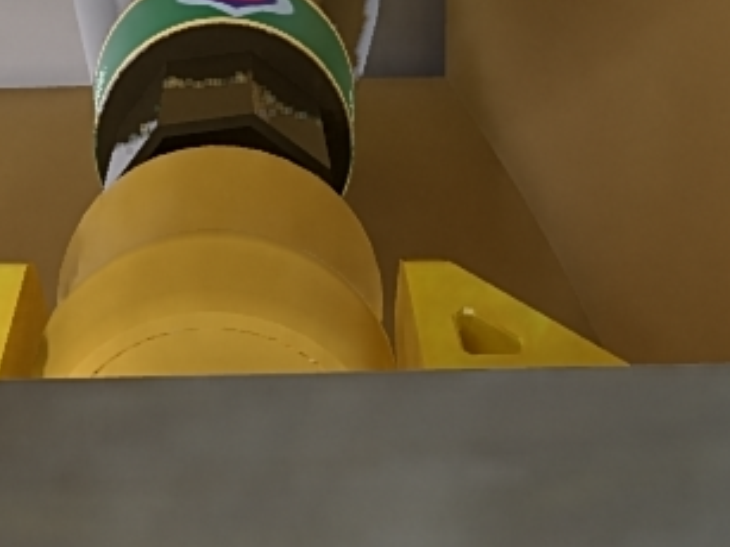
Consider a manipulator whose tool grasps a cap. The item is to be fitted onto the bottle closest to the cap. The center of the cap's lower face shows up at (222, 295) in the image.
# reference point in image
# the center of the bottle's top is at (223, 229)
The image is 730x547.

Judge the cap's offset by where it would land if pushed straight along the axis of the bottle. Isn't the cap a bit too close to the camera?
No

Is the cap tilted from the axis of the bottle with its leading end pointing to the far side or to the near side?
near side

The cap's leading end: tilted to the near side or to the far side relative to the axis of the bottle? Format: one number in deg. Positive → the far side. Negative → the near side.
-3.3

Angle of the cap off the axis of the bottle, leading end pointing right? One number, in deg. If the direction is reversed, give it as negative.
0.8
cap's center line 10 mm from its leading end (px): (219, 338)
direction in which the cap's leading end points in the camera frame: [-0.05, -0.47, 0.88]
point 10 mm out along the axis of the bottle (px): (222, 260)
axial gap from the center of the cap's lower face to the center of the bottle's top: 14.9 mm
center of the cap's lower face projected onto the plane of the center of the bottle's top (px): (223, 246)
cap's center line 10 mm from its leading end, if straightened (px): (221, 333)
